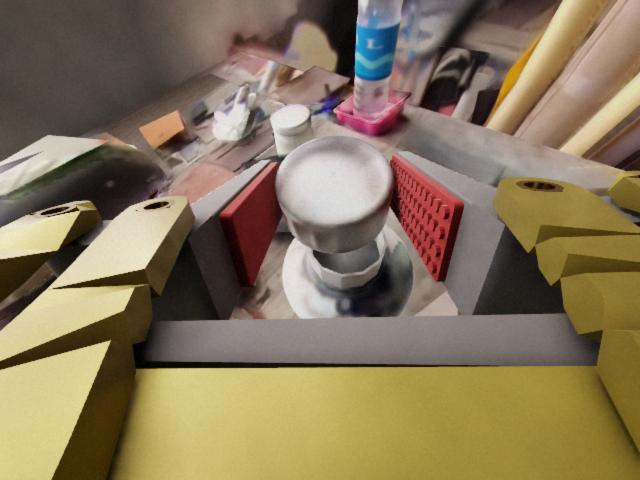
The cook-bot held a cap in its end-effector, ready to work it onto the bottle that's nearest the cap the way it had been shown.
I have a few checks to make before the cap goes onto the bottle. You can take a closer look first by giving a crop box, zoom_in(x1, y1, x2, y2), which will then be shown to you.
zoom_in(270, 130, 450, 310)
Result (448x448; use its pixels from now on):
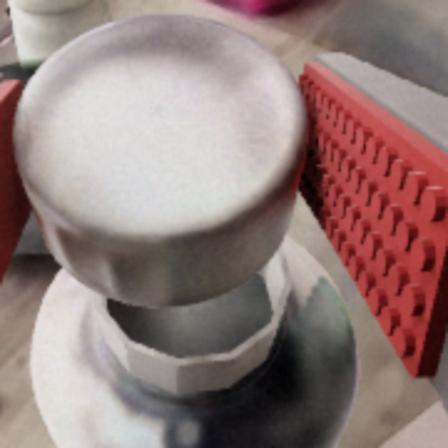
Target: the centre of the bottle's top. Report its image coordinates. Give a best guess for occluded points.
(189, 272)
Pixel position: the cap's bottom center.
(162, 192)
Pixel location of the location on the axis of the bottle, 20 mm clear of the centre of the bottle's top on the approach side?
(189, 215)
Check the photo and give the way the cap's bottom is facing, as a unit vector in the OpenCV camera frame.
[0.08, 0.45, 0.89]
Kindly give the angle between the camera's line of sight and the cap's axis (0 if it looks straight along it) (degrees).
35 deg
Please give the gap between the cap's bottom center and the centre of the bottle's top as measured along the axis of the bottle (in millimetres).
19.0 mm
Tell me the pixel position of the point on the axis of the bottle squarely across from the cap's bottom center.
(189, 218)
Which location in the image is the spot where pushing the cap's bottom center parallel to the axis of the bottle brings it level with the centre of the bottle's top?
(165, 248)
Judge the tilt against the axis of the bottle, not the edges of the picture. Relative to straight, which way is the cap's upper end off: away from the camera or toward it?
Its upper end is off toward the camera.
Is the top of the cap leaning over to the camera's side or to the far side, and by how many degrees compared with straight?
To the camera's side, 5 degrees.
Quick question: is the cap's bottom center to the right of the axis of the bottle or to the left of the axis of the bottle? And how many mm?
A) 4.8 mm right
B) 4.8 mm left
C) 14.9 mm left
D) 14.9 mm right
B
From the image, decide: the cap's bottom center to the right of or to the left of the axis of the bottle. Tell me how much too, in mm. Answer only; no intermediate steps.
Left, 4.8 mm
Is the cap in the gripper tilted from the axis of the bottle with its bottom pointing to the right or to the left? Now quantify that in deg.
Left, 1 deg
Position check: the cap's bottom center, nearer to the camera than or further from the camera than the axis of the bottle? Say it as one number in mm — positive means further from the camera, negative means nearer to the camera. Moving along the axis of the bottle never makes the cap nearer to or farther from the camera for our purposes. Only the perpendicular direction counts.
6.3
